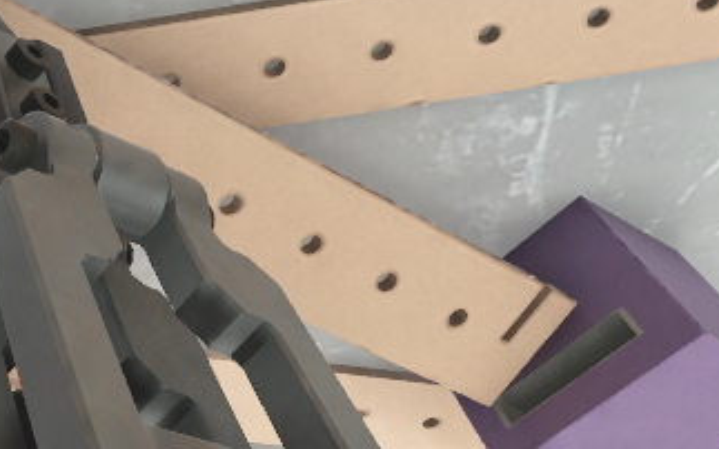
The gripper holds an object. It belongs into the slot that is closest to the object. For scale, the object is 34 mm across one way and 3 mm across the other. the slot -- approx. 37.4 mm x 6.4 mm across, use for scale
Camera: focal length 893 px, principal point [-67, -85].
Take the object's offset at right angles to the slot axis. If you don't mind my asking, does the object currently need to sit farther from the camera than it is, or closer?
closer
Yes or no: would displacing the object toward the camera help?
Yes
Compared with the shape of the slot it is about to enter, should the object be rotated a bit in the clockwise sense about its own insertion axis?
Yes
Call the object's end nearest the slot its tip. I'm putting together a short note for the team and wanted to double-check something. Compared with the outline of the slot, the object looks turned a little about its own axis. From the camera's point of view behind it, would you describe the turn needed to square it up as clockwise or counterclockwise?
Clockwise
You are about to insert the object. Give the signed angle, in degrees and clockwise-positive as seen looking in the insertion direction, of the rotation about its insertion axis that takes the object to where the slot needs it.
+12°
